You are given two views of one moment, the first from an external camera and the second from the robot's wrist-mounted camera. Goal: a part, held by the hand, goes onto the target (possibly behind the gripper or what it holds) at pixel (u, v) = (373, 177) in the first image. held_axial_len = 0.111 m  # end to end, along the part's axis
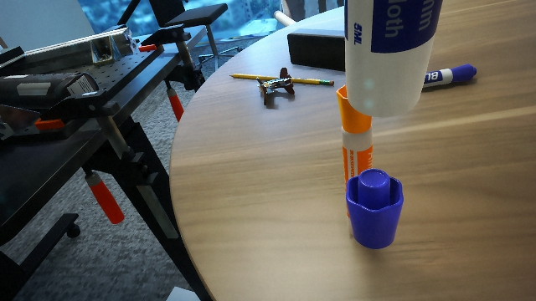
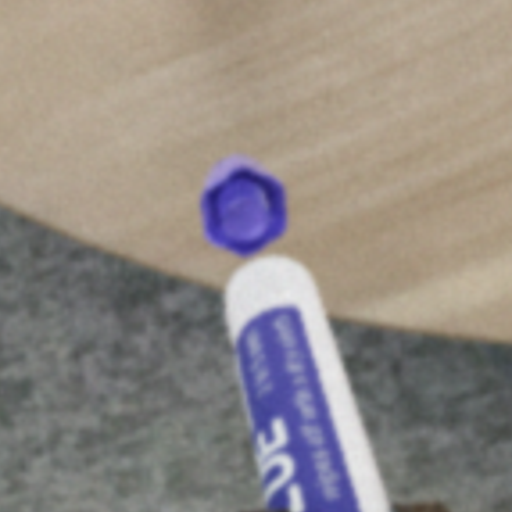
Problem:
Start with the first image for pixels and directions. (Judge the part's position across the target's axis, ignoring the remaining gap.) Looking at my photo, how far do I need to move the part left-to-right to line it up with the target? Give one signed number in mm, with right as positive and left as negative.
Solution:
-1.8 mm
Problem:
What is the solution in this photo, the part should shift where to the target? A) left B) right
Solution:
A
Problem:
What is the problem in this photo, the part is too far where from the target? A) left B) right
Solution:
B
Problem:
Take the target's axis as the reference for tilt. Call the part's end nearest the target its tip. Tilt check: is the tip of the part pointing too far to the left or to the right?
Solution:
left
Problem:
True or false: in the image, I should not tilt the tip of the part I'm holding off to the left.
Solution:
True
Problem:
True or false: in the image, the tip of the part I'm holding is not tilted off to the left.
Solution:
False
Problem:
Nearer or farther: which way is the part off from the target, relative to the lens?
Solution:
Nearer
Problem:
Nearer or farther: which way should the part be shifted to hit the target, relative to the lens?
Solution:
Farther
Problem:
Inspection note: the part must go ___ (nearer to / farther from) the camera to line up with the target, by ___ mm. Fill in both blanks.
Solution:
Farther from, 5.7 mm
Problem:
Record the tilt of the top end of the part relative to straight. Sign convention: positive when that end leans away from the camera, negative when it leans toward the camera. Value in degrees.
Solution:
-13°
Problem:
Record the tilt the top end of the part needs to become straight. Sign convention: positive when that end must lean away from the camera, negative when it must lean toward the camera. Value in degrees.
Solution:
13°
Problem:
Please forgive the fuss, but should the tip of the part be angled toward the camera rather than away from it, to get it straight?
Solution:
Yes
